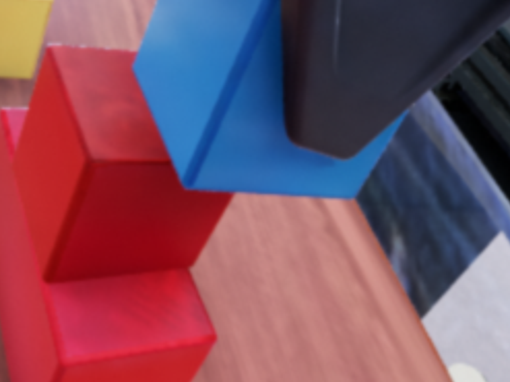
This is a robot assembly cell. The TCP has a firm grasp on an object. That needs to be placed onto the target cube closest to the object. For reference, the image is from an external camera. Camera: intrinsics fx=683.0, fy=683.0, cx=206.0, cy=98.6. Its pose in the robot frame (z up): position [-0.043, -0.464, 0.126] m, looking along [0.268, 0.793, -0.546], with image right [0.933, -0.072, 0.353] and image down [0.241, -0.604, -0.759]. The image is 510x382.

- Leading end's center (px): (237, 132)
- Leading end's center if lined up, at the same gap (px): (162, 69)
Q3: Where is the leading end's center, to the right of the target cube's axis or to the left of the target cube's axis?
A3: Right
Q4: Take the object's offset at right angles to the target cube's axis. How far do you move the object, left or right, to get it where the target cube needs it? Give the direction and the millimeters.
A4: 14.9 mm left
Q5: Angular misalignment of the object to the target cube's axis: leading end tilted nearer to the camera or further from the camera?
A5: Nearer
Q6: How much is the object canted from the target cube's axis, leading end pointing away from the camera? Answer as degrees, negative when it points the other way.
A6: -5
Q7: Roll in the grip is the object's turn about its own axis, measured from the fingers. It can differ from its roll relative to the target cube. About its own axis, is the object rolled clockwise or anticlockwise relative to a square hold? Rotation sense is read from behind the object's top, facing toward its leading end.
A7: Clockwise
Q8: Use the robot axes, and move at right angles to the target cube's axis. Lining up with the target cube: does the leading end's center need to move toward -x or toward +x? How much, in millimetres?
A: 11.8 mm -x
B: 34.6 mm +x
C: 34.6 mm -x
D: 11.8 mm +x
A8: A
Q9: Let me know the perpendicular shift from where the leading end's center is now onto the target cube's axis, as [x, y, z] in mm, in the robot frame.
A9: [-11.8, 11.8, 0.0]
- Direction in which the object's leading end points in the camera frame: [-0.35, 0.81, 0.47]
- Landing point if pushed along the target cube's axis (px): (221, 162)
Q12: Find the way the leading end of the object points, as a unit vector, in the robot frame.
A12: [-0.01, -0.09, -1.00]
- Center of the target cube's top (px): (150, 100)
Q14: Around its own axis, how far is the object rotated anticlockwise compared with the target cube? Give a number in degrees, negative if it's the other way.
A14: -5
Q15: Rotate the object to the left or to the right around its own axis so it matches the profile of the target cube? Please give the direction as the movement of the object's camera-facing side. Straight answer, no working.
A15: Right
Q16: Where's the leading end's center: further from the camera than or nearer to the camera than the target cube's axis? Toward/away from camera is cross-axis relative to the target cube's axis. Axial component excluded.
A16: Nearer
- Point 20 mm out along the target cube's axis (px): (190, 0)
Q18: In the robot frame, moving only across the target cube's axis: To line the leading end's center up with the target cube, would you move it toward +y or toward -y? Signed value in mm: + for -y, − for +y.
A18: -11.8
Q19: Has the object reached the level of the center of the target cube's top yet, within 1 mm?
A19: No
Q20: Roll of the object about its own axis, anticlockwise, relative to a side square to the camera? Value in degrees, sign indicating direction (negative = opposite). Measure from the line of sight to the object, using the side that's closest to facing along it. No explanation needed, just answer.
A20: 35
